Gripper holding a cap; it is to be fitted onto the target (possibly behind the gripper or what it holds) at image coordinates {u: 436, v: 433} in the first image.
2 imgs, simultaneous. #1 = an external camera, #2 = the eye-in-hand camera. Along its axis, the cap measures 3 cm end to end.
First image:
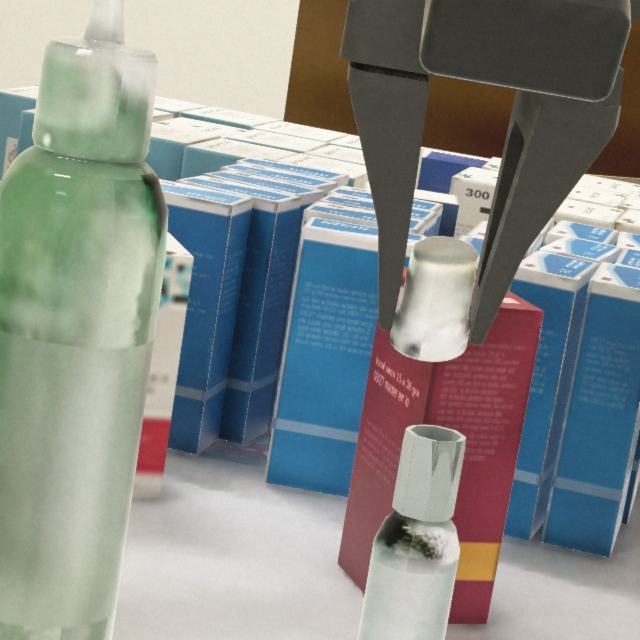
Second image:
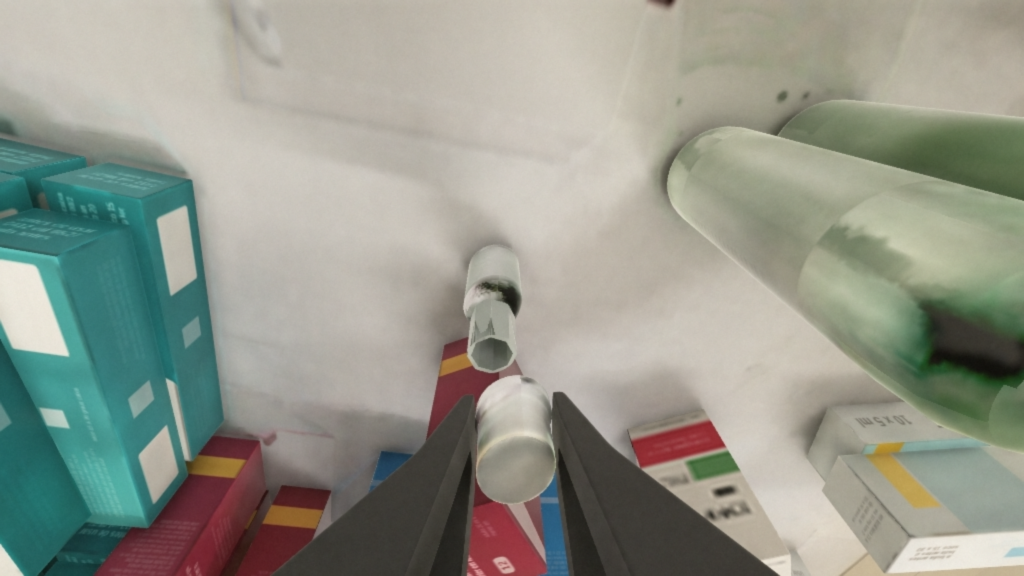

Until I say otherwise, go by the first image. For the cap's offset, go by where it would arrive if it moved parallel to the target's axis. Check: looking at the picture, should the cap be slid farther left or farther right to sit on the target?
Farther right
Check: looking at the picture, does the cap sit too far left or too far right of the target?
Too far left
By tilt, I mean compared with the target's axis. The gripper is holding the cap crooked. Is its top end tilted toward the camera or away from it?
toward
